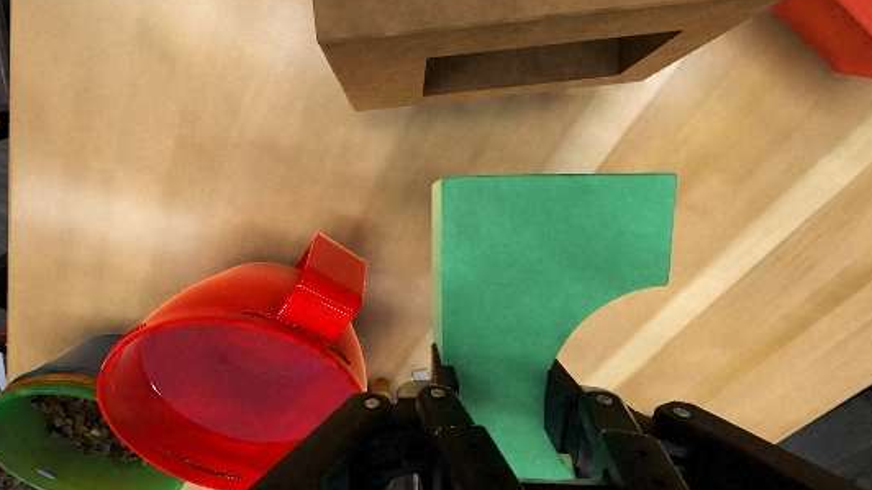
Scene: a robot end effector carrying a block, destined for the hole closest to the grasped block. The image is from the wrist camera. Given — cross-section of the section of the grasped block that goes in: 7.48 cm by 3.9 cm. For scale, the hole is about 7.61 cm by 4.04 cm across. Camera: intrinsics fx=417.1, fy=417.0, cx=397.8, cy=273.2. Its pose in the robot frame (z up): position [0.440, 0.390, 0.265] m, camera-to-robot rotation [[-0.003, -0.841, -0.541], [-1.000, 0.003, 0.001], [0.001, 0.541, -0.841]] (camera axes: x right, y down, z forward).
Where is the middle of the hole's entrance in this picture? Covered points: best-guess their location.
(534, 68)
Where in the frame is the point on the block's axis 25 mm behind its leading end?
(537, 246)
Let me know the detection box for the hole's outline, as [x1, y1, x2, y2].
[422, 29, 685, 96]
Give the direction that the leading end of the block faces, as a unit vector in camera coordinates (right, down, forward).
[-0.02, -0.99, -0.15]
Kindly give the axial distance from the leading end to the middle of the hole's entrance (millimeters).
36.8
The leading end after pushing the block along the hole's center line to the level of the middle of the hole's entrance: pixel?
(534, 69)
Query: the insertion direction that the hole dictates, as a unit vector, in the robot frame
[0.90, 0.09, -0.42]
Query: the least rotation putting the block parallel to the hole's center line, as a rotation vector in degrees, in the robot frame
[2, 1, 4]
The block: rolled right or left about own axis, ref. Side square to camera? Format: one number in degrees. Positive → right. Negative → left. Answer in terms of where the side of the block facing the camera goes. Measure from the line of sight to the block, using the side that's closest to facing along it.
+19
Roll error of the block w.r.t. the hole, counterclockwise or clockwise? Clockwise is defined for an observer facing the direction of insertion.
clockwise
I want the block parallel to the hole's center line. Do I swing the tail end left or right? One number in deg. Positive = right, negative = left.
+5
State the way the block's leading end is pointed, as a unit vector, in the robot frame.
[0.91, 0.01, -0.40]
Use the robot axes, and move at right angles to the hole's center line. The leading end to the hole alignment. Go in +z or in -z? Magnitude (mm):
1.5 mm +z
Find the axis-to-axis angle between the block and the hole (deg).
5
